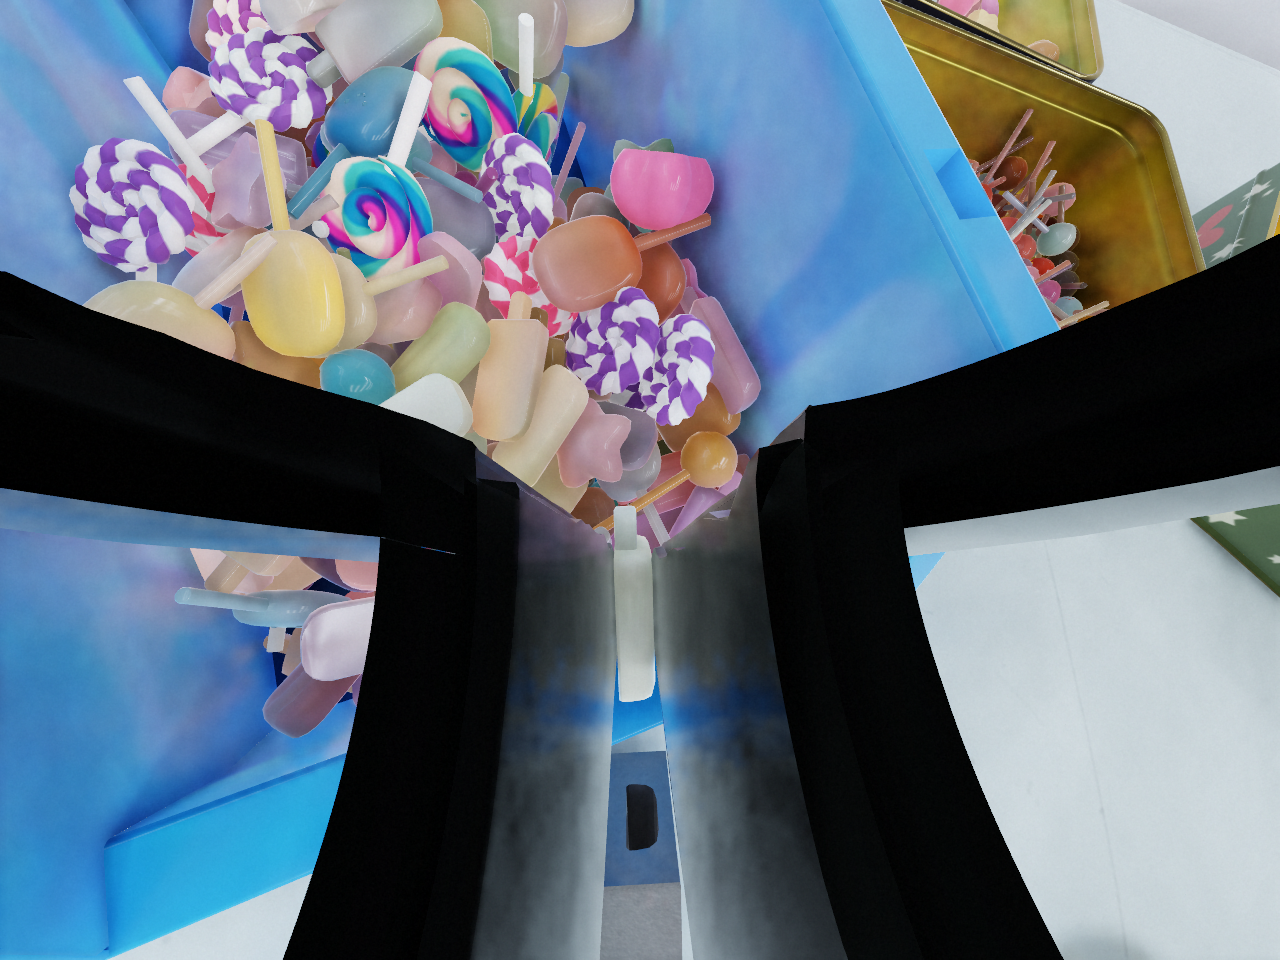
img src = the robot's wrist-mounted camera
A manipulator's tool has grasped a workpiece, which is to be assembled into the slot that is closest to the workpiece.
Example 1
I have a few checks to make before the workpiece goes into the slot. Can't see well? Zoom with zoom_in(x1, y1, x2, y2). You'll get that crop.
zoom_in(190, 270, 880, 960)
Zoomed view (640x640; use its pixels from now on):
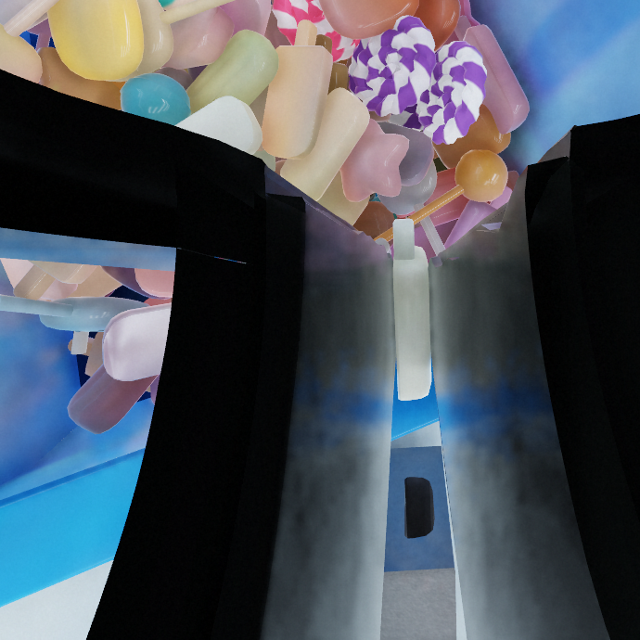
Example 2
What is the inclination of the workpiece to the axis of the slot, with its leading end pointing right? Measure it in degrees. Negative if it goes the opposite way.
-1
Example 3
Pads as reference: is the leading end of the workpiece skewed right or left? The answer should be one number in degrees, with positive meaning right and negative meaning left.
0
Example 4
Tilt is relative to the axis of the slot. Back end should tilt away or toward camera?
away
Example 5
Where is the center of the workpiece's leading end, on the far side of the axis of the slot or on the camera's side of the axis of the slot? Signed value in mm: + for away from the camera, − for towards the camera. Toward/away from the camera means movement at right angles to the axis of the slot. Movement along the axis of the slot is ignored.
-9.7
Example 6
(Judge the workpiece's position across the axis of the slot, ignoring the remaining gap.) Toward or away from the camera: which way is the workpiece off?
Toward the camera
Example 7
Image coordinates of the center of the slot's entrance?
(419, 504)
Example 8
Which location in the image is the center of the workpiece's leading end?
(413, 385)
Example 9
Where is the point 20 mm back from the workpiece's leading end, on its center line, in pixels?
(410, 288)
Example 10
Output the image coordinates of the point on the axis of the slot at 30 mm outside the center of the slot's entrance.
(414, 388)
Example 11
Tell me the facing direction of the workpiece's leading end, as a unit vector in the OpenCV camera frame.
[0.02, 0.97, 0.24]
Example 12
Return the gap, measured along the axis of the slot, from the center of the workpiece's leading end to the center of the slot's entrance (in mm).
37.8
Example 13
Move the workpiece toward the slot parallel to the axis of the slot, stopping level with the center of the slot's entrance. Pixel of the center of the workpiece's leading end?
(420, 547)
